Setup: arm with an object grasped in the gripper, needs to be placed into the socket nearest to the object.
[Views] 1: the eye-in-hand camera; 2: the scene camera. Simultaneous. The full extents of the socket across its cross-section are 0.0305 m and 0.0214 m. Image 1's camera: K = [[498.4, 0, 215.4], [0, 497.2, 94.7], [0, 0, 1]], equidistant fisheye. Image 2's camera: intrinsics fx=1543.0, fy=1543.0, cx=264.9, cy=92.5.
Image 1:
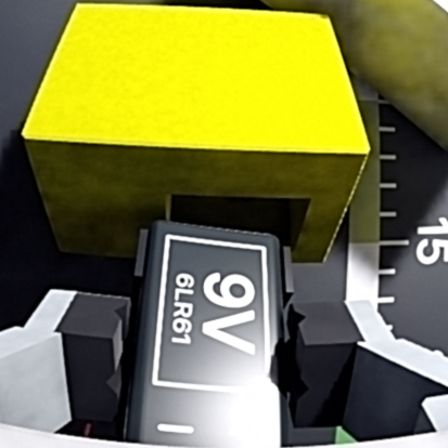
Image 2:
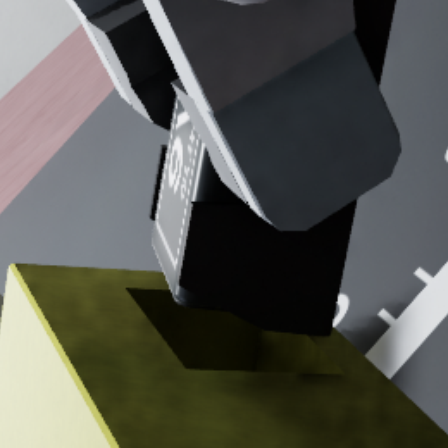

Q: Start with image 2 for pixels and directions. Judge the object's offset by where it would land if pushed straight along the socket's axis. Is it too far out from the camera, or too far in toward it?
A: Too far in toward the camera, 6.5 mm.
